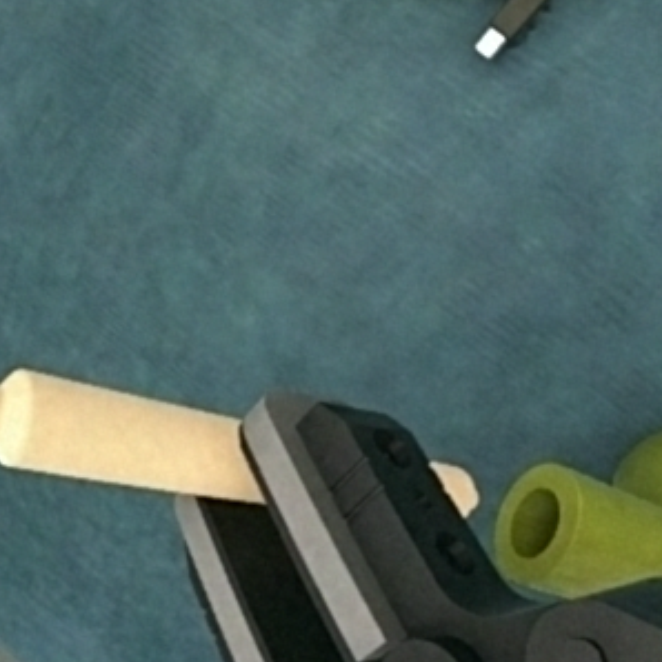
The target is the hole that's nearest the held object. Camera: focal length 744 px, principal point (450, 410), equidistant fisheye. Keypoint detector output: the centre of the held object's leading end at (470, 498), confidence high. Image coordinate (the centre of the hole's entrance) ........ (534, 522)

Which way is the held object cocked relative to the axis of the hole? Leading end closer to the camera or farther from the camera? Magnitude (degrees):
23 degrees farther
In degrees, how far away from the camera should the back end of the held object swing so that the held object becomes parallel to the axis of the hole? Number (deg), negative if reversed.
23
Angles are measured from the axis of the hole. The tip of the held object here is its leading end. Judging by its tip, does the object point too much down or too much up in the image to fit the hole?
up
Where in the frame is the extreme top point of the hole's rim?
(546, 487)
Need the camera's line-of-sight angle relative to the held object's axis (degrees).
35
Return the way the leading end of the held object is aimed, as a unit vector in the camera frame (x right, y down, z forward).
[0.58, 0.18, 0.79]
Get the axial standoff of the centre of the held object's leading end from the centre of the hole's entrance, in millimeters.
17.0
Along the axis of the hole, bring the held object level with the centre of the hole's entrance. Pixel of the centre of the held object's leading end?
(534, 521)
